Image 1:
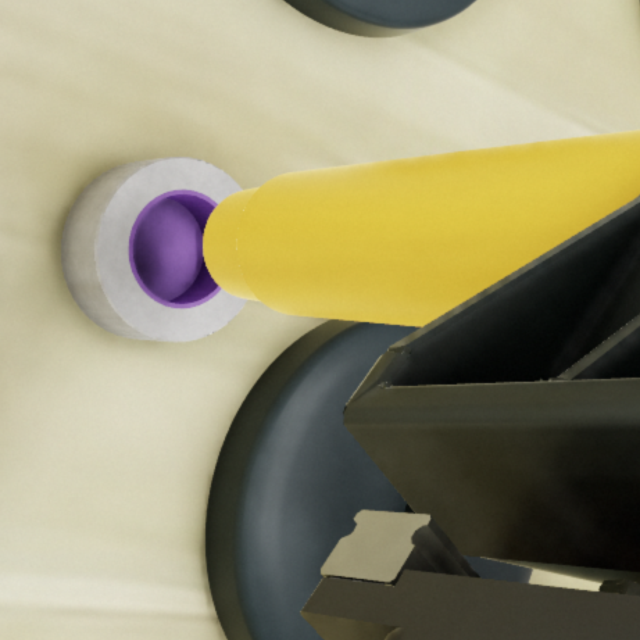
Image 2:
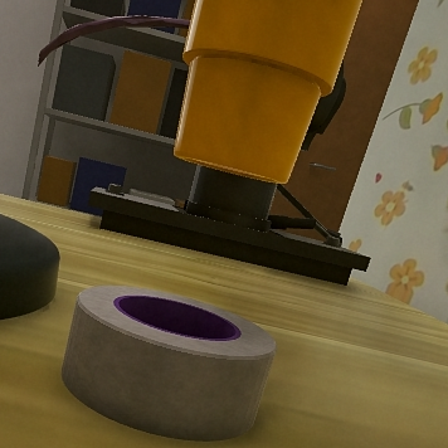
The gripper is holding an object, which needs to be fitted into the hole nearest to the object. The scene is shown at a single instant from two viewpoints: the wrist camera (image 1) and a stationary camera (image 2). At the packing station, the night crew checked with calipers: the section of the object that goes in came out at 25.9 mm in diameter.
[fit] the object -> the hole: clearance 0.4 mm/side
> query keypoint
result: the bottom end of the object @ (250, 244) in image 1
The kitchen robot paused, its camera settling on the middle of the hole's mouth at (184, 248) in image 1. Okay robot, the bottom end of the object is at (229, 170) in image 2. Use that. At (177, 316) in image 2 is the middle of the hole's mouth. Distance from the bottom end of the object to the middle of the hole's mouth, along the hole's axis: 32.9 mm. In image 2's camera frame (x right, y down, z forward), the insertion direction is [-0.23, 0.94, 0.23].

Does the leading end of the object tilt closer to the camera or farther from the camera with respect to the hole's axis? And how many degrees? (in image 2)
1° closer
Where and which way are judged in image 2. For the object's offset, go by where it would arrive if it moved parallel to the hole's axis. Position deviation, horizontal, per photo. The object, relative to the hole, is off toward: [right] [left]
Right
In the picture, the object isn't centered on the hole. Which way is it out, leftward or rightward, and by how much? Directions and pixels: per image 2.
Rightward, 2.7 mm
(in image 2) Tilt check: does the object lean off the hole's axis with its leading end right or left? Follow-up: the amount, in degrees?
1° left
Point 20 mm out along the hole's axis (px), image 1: (229, 247)
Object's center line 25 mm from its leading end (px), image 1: (315, 243)
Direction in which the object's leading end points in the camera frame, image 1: [-0.71, 0.05, 0.70]
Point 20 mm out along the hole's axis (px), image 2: (200, 228)
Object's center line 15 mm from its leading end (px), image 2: (249, 95)
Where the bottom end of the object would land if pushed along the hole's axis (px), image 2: (189, 318)
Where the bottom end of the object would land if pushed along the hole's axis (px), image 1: (173, 246)
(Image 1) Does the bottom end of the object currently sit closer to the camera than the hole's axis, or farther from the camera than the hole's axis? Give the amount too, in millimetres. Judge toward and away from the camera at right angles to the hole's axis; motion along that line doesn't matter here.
2.7 mm closer
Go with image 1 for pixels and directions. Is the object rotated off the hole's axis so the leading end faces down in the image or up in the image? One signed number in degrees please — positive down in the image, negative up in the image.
0
